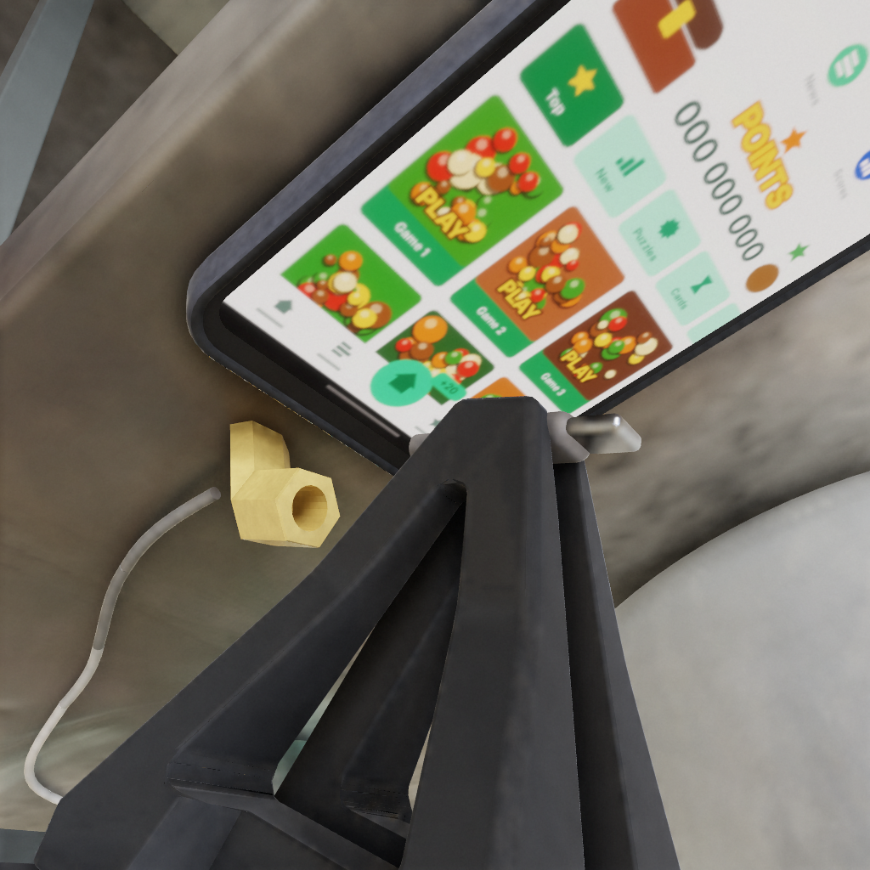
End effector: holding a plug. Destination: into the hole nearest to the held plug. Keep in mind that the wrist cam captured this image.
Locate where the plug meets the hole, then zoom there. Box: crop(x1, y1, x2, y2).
crop(210, 330, 470, 590)
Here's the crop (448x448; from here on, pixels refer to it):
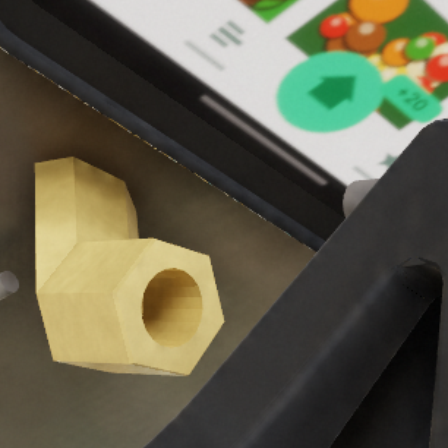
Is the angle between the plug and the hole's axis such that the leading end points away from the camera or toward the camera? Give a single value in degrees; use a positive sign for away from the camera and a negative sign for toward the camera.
0
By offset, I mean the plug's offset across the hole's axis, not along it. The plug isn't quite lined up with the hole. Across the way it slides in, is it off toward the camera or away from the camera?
away
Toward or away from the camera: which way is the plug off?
Away from the camera
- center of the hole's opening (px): (172, 307)
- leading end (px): (359, 205)
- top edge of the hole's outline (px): (171, 267)
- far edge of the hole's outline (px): (202, 305)
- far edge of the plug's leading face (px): (375, 205)
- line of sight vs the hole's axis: 40°
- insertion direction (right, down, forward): [-0.77, 0.07, 0.64]
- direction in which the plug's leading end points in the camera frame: [-0.77, 0.07, 0.63]
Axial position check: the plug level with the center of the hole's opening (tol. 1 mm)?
no
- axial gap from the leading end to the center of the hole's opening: 25.9 mm
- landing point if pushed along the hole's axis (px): (180, 218)
